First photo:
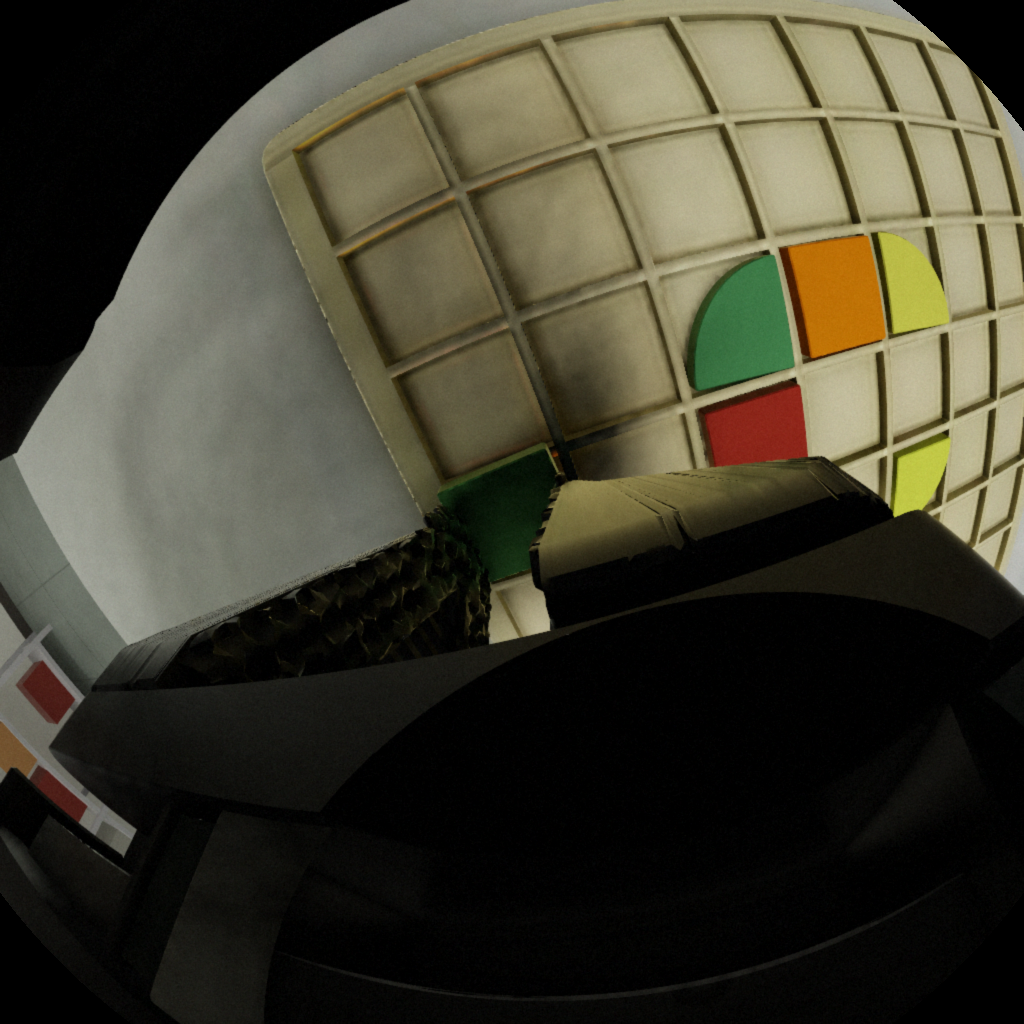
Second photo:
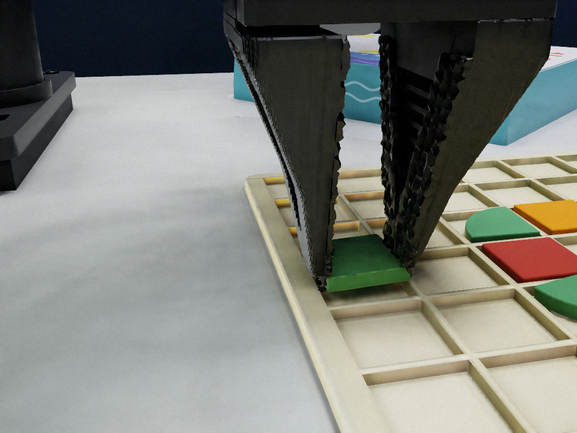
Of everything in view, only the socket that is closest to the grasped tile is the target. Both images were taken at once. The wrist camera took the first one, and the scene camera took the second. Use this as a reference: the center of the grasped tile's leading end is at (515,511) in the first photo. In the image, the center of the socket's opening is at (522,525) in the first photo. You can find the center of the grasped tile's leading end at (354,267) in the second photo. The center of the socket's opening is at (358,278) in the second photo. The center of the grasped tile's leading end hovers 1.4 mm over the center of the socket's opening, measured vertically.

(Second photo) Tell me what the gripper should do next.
Roll the grasped tile 3.6 degrees clockwise, as seen from its rear end. Shift the grasped tile 1.4 mm to the right and 4.5 mm toward the viewer. Then guide it straight in.
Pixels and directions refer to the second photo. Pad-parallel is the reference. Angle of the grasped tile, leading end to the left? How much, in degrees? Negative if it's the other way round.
-0.2
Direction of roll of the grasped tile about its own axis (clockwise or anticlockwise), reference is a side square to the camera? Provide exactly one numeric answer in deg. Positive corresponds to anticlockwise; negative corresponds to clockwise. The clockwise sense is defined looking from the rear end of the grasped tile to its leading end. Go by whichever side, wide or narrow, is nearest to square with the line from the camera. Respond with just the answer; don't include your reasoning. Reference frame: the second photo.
+21.5
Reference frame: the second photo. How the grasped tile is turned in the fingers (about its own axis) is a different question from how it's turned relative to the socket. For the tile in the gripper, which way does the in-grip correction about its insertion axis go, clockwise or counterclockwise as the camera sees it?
clockwise
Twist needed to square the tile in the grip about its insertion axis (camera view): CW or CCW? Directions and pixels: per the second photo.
CW
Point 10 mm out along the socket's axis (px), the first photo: (521,548)
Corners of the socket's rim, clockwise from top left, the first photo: (445,494), (558,455), (594,554), (491,585)
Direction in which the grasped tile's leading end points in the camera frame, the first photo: [0.05, -0.46, 0.88]
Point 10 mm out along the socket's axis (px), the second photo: (359,249)
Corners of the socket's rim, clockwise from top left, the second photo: (304,263), (385,255), (418,295), (326,306)
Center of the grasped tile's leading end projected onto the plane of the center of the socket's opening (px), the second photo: (354,271)
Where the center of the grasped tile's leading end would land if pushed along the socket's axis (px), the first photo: (515,509)
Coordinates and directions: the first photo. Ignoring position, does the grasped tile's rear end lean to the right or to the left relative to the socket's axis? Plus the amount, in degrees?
Left, 0.6 degrees
